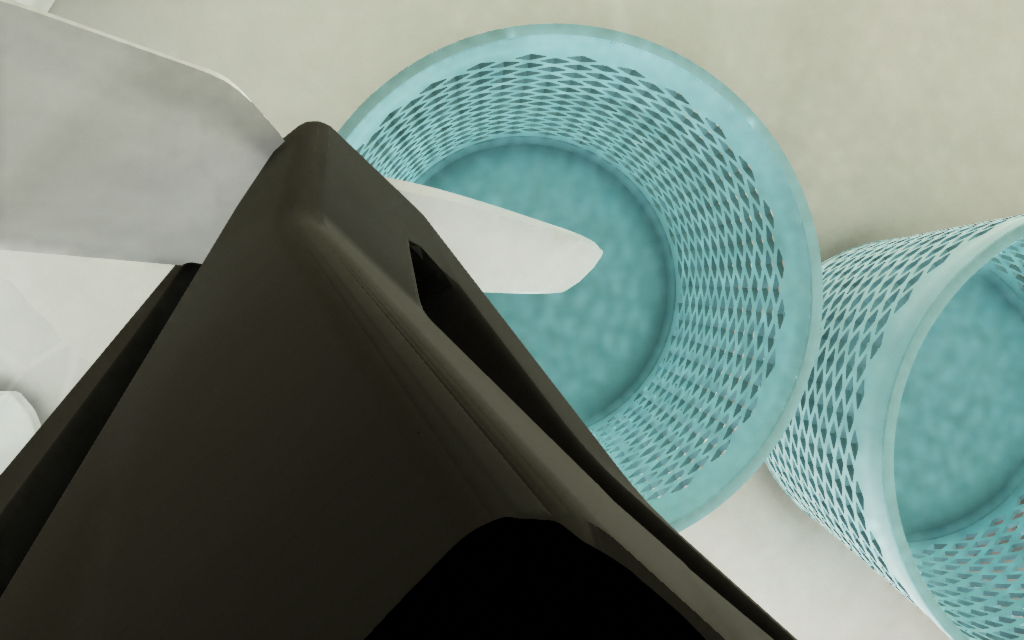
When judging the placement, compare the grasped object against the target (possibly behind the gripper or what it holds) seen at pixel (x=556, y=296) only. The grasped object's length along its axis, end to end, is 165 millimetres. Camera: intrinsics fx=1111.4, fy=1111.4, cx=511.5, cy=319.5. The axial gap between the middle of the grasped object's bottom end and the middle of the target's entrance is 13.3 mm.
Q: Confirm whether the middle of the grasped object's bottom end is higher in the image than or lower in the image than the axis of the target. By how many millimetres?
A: Higher, 4 mm

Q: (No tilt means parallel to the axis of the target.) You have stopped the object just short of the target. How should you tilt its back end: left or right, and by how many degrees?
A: Right, 23°

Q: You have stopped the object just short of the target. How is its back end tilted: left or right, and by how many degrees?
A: Left, 23°

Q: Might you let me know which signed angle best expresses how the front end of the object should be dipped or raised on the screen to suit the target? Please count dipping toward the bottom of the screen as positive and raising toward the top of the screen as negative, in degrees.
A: -3°

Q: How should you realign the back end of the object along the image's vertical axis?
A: Tilt it down
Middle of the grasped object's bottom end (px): (583, 268)
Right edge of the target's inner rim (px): (812, 295)
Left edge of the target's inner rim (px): (294, 296)
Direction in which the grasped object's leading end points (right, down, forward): [0.35, 0.01, 0.94]
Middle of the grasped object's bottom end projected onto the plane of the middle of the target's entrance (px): (575, 269)
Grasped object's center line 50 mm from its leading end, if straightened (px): (630, 265)
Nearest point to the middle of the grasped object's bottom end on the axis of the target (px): (563, 297)
